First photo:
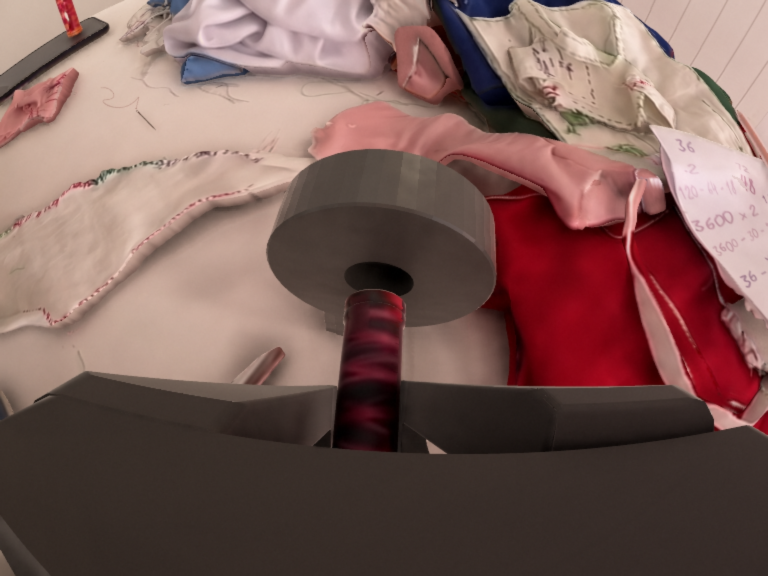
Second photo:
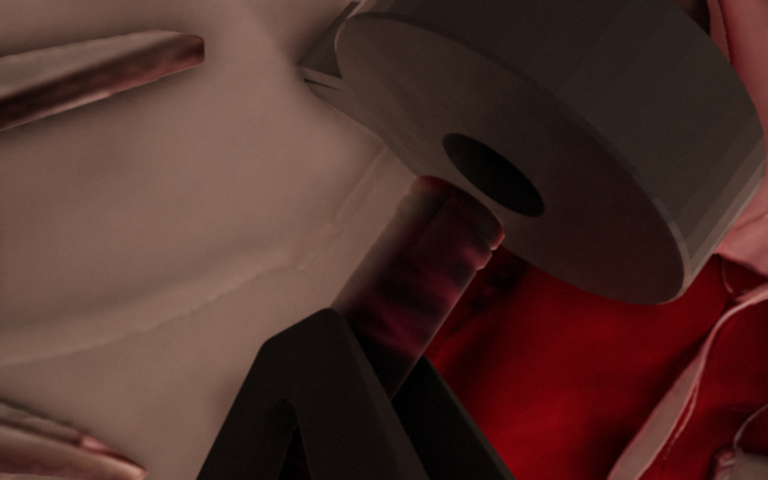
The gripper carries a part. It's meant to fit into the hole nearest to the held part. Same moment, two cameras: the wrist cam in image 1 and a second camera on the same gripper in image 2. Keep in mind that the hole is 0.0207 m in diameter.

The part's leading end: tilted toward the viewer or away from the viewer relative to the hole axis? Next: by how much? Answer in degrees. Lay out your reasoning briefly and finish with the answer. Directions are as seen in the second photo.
If it were straight, the part would be seen about 75° from end-on
It's seen about 75° from end-on
Its back end leans 75 - 75 = 0°
Final answer: 0°

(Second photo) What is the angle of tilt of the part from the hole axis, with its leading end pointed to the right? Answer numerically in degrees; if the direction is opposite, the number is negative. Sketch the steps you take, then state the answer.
Leading end at [462, 203]
30 mm back along its center line: [359, 354]
If it were straight, that would be at [347, 345]
The difference has a component of 14.8 px to the right
At about 6.28 px/mm, that's 14.8 / 6.28 = 2.4 mm
Its back end leans asin(2.4 / 30) = 5° that way, so its leading end points to the left
Final answer: -5

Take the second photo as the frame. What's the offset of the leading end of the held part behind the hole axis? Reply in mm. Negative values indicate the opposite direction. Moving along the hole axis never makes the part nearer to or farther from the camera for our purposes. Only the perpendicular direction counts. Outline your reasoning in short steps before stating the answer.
The second photo: leading end at [462, 203], hole at [492, 176]
The first photo: leading end at [375, 302], hole at [378, 281]
Let g be the gap along the axis, d the offset away from the second photo's camera, and s the offset to the right in the second photo
s ≈ -1.0 mm
In the second photo it looks 6.4 mm out along the axis: 0.95 g + 0.32 d = 6.4
In the first photo it looks 0.1 mm across the axis (right is positive): 0.67 d + 0.74 s = 0.1
Solving: g = 6.3 mm, d = 1.3 mm
Final answer: 1.3
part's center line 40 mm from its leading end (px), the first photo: [365, 441]
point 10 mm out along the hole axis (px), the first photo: [374, 311]
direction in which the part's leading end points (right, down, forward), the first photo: [0.06, -0.86, 0.51]
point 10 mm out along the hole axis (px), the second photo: [455, 222]
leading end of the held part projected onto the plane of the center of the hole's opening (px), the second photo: [485, 174]
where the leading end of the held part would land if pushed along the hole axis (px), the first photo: [378, 283]
